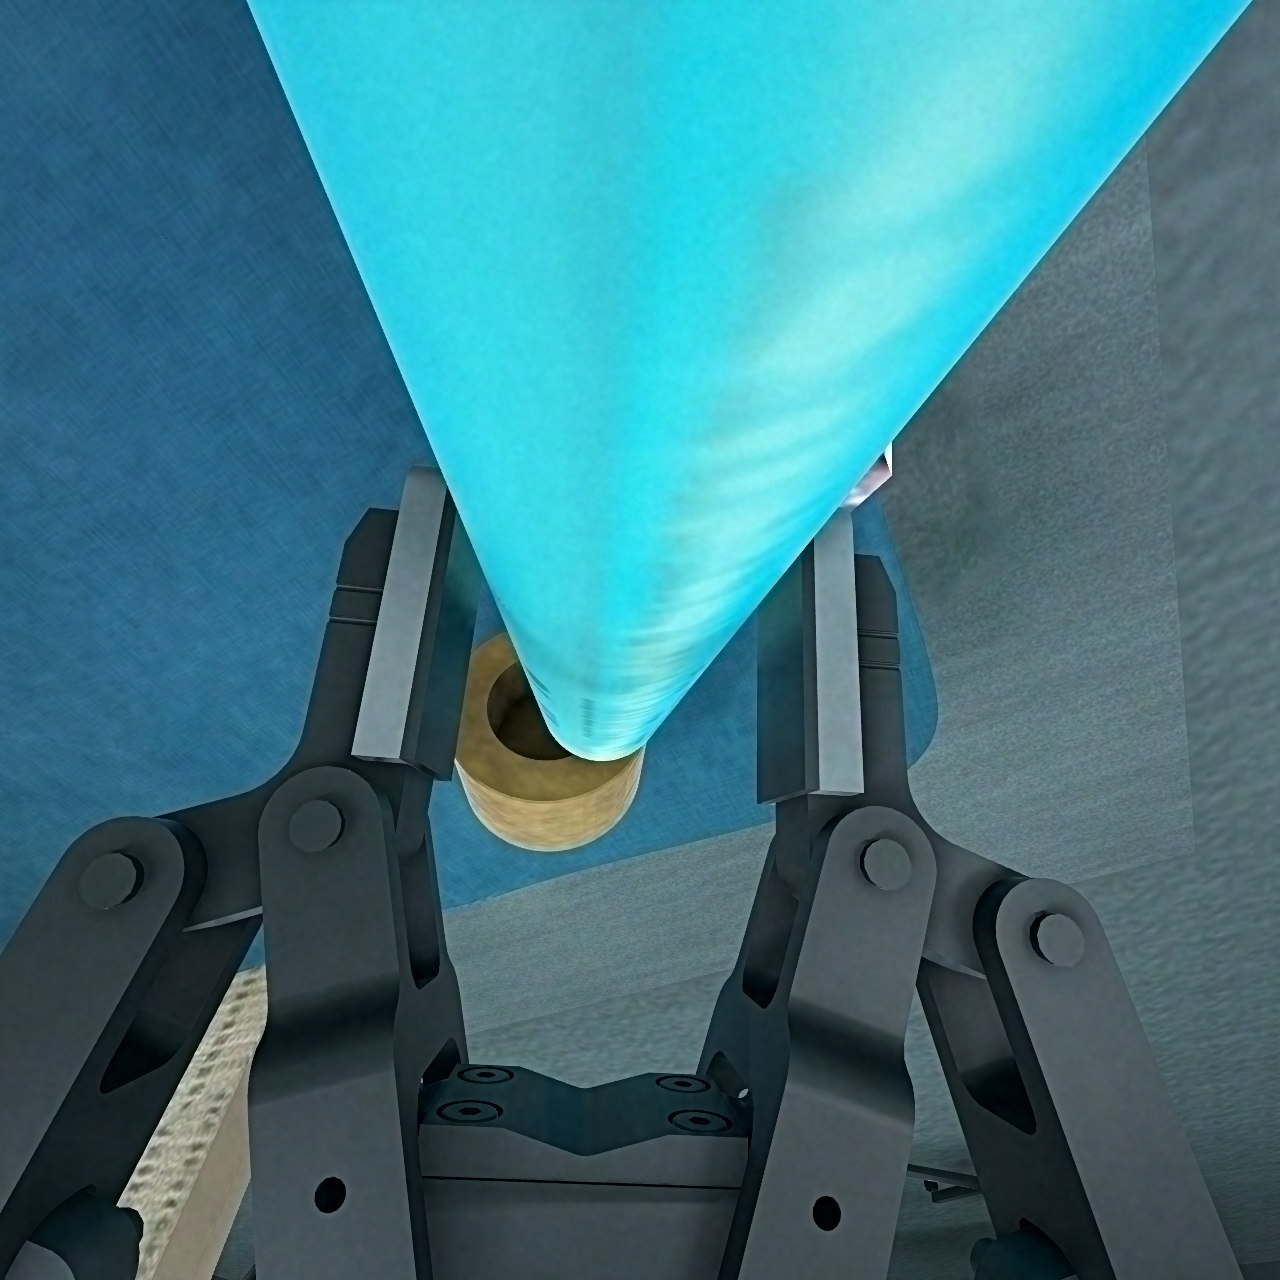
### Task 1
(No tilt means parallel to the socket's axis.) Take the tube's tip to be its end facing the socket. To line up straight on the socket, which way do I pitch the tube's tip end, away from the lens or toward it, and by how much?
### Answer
Toward the lens, 19.8°
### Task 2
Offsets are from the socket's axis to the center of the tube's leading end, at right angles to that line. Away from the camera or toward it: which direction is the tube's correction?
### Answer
Away from the camera.
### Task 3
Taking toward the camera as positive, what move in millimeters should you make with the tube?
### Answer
-5.5 mm
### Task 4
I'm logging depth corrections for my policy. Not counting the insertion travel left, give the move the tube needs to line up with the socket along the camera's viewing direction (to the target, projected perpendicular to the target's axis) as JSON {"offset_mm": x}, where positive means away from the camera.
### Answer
{"offset_mm": 5.5}
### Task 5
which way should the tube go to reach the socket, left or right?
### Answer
left
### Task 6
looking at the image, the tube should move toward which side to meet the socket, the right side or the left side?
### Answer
the left side
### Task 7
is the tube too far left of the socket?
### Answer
no
